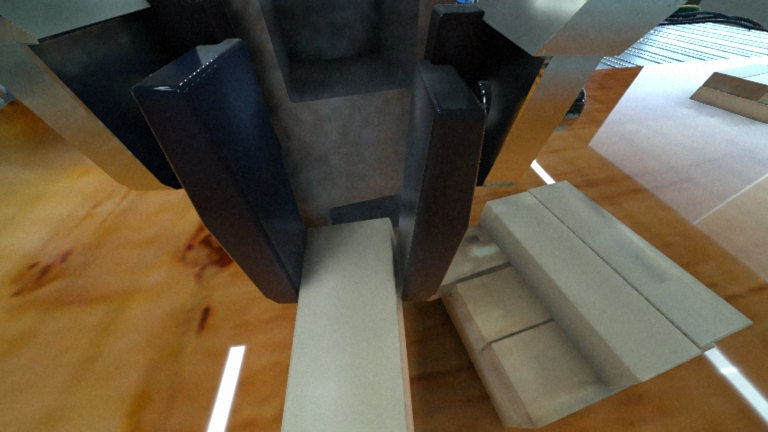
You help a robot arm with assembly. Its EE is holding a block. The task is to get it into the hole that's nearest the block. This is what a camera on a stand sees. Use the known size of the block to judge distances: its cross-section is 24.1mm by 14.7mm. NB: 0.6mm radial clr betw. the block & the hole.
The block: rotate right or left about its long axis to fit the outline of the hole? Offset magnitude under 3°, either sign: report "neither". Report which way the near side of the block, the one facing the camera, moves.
Right

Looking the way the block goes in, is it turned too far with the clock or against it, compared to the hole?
Against it

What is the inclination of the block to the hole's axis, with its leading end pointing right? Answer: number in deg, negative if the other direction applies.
13

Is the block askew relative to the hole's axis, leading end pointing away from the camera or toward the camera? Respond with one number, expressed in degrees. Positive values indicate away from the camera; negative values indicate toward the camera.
-9

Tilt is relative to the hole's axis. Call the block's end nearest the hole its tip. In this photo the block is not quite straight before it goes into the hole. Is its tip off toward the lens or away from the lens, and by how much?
Toward the lens, 9°

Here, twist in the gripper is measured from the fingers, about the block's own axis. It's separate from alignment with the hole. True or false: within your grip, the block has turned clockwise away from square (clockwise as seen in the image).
False

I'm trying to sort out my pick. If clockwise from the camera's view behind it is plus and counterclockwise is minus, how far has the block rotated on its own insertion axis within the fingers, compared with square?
-10°

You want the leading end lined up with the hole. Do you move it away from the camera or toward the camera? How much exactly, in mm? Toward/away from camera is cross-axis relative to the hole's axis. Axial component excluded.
Toward, 0.4 mm

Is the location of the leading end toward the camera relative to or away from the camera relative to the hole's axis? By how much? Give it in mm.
Away, 0.4 mm

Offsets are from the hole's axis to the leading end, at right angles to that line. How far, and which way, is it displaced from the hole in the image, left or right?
5.7 mm left

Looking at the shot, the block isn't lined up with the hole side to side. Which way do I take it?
Right
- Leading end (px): (354,233)
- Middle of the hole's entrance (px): (368,218)
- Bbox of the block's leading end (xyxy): [307, 216, 396, 248]
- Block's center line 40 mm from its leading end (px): (352,396)
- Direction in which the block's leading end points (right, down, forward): [-0.06, -0.84, 0.53]
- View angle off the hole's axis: 49°
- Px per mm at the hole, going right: 3.1
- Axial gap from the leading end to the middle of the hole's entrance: 4.3 mm
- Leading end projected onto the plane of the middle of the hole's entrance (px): (352,223)
